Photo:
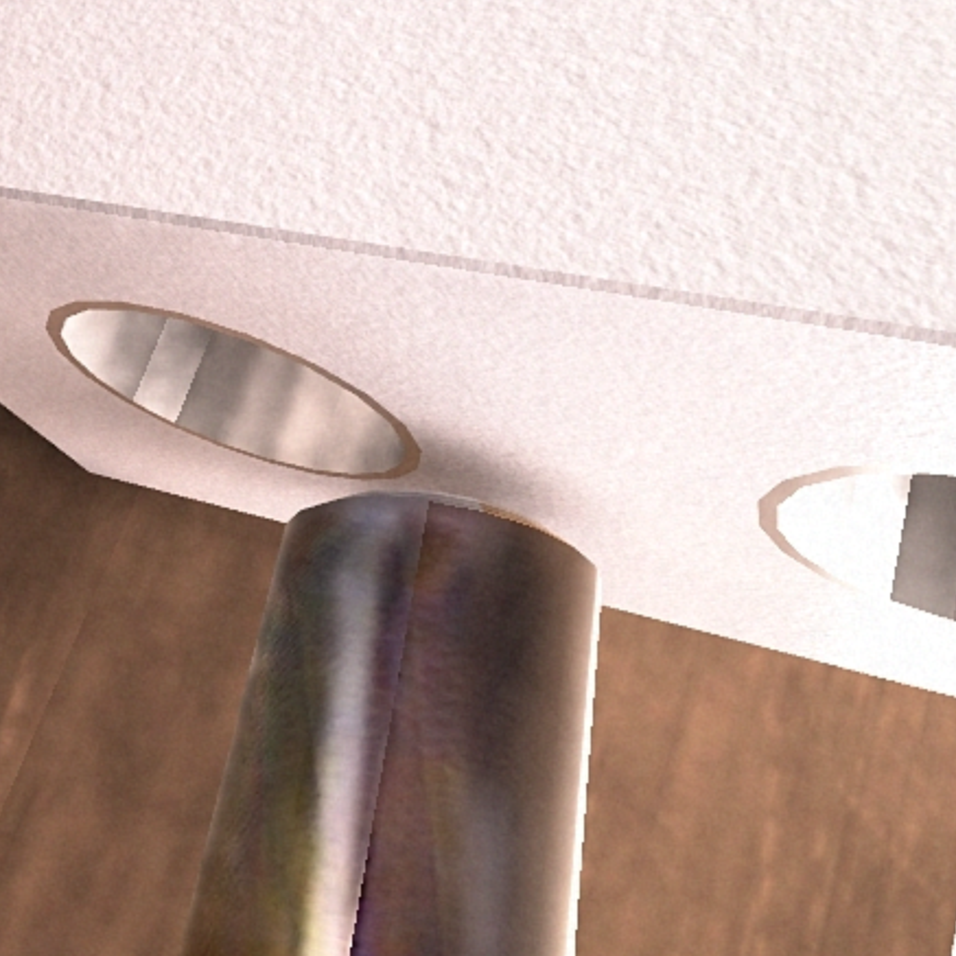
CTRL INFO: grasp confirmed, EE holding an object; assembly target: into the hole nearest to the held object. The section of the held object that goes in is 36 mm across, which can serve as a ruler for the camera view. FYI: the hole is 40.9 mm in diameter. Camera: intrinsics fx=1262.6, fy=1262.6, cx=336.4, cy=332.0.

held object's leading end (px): [444, 535]
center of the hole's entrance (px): [232, 398]
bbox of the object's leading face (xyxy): [312, 480, 580, 582]
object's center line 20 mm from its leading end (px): [415, 716]
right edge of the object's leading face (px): [576, 565]
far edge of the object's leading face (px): [421, 573]
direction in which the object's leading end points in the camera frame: [0.19, -0.87, 0.46]
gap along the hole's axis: 6 mm
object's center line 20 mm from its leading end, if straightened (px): [388, 712]
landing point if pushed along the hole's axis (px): [461, 482]

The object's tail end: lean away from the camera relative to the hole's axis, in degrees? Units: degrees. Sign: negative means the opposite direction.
-6.7

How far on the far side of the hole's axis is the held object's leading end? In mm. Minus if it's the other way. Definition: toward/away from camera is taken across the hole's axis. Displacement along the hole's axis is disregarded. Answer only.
1
